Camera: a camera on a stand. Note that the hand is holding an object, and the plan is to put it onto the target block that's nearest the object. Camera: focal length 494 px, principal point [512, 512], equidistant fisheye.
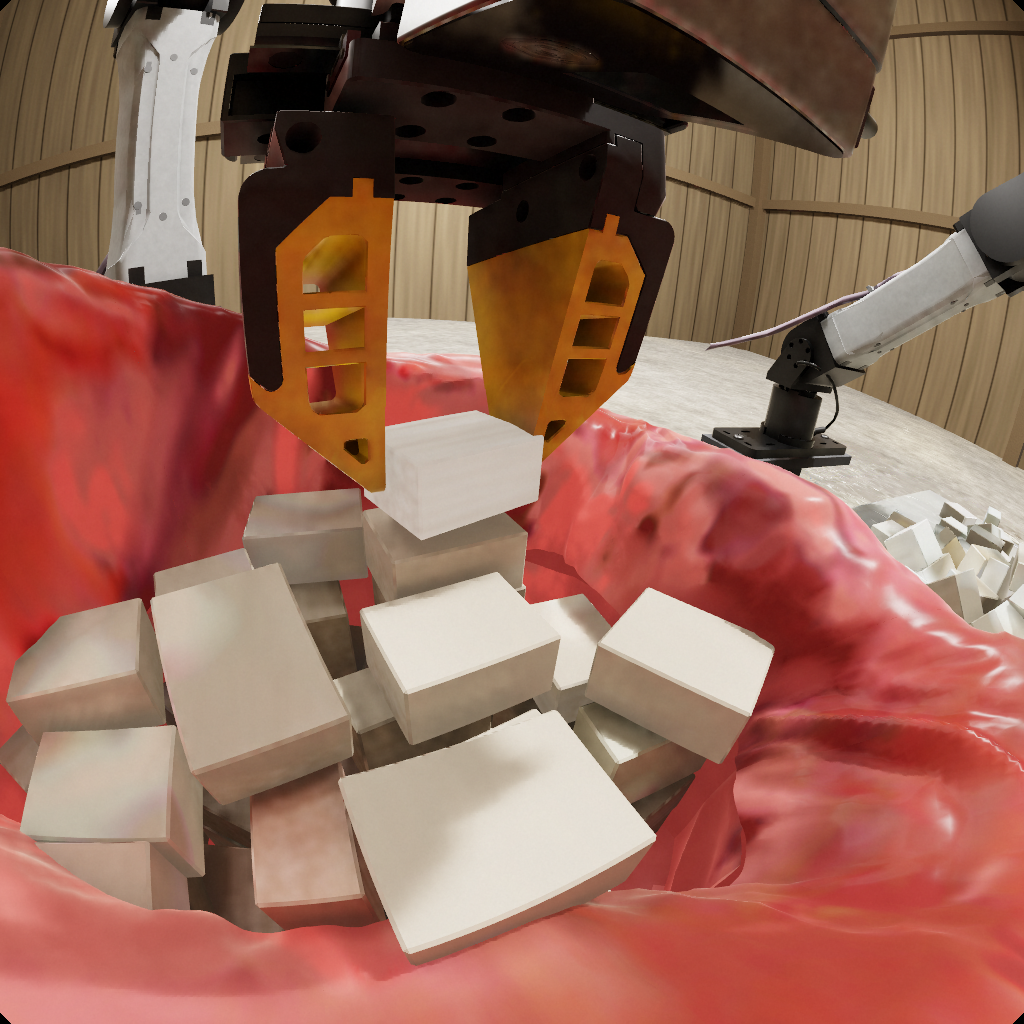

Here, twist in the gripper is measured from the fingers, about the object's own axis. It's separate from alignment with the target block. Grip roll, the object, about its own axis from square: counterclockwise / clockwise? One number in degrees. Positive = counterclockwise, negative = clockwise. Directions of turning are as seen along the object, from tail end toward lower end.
12
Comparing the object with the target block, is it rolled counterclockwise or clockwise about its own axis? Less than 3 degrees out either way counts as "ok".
counterclockwise
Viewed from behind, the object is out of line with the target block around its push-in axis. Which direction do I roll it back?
Clockwise
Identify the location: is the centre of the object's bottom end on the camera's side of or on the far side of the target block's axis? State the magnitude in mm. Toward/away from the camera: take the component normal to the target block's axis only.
0 mm
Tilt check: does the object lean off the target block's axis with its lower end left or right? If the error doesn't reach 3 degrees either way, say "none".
none
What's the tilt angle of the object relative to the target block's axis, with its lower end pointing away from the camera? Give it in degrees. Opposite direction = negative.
-1
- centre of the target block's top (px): [442, 520]
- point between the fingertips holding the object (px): [449, 475]
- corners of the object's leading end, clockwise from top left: [363, 497], [473, 467], [539, 501], [420, 542]
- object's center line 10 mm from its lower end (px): [451, 461]
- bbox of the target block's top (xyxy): [360, 488, 530, 563]
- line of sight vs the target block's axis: 61 degrees
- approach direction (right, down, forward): [-0.08, 0.88, 0.46]
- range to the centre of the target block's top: 12.6 cm
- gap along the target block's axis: 6 mm
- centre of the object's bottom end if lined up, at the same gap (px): [442, 499]
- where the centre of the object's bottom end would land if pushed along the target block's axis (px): [450, 519]
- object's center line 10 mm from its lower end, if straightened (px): [452, 462]
